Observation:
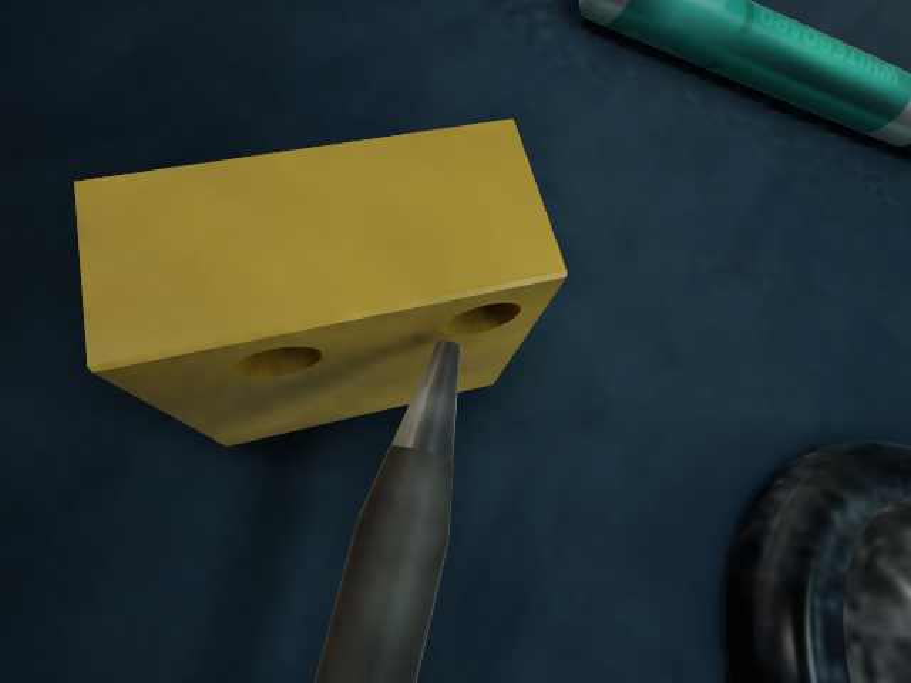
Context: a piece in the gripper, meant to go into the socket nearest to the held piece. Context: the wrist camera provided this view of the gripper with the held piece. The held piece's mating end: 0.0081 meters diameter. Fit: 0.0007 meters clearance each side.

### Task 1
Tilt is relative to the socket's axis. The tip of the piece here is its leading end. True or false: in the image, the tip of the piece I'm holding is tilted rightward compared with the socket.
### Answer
True
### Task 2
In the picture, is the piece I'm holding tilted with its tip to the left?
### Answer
No
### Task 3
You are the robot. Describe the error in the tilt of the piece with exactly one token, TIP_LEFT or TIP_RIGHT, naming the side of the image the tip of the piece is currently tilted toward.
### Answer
TIP_RIGHT
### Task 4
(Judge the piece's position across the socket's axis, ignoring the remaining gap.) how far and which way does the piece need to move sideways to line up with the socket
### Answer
4.5 mm right
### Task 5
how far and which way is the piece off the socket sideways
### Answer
4.5 mm left
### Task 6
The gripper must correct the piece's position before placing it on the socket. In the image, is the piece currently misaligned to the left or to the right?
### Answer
To the left
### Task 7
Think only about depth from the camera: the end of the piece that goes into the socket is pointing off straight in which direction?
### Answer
Away from the camera
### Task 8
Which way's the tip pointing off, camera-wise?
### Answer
Away from the camera.
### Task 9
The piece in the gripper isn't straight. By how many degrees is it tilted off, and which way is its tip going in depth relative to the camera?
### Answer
5°, tip away from the camera
